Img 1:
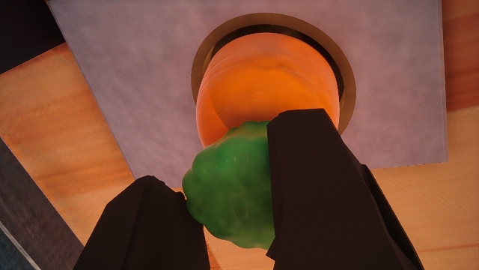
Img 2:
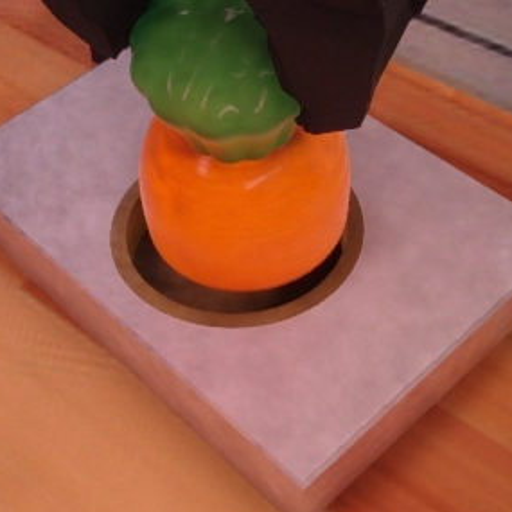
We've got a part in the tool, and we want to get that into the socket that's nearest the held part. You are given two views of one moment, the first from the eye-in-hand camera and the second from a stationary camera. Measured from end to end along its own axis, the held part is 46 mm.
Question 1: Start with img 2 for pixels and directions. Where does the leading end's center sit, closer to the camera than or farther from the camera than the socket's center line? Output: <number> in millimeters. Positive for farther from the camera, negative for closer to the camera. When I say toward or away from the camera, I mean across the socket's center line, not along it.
0.7
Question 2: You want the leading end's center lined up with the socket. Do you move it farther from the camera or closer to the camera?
Closer
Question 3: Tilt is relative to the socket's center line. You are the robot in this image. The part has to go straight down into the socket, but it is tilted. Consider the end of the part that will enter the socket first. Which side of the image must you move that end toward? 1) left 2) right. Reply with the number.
1
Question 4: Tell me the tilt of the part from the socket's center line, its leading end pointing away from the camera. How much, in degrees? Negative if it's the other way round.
6
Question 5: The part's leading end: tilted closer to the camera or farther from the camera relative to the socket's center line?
Farther
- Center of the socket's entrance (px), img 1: [268, 95]
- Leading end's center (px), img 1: [268, 93]
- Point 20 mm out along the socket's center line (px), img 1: [256, 132]
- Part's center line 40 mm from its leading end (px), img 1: [253, 197]
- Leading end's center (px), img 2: [246, 207]
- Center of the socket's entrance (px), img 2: [235, 223]
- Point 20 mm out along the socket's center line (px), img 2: [231, 143]
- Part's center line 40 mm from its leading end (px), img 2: [231, 40]
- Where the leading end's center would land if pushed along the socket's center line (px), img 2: [246, 220]
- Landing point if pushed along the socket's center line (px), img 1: [270, 88]
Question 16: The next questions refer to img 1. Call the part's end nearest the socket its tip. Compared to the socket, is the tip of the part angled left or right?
Left.
